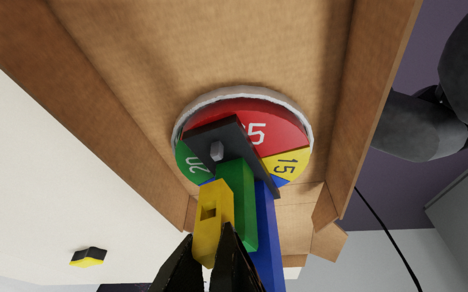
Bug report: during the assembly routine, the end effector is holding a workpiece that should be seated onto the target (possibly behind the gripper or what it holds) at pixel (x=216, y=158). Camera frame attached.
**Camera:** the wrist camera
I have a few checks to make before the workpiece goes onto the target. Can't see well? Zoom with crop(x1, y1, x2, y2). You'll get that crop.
crop(160, 130, 290, 260)
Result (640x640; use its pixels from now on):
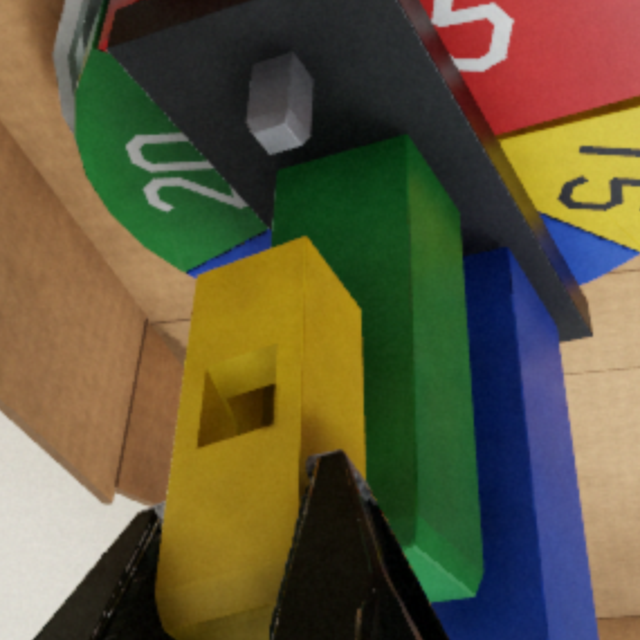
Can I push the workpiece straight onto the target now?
Not yet. Tilt the workpiece's back end 10.3 degrees away from the camera, pivoting on its leading end. Shift the workpiece 2 mm left and 2 mm away from the camera. Then guide it straight on.
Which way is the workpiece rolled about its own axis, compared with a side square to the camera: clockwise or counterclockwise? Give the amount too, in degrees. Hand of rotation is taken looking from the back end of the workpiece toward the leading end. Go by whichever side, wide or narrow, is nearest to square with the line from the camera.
Counterclockwise, 30.4 degrees
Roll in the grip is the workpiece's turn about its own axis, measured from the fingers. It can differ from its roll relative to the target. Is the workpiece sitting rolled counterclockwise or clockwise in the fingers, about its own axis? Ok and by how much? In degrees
Counterclockwise, 2.1 degrees
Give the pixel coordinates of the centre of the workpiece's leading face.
(280, 291)
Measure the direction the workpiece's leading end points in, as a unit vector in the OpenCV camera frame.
[-0.02, -0.61, 0.80]
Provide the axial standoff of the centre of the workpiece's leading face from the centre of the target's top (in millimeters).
24 mm
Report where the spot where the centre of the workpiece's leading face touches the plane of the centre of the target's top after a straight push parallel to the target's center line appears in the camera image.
(291, 132)
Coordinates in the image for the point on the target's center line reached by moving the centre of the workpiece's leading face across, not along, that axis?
(264, 298)
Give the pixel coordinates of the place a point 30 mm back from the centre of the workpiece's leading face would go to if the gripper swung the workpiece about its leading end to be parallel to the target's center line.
(260, 569)
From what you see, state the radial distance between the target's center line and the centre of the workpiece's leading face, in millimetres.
2 mm
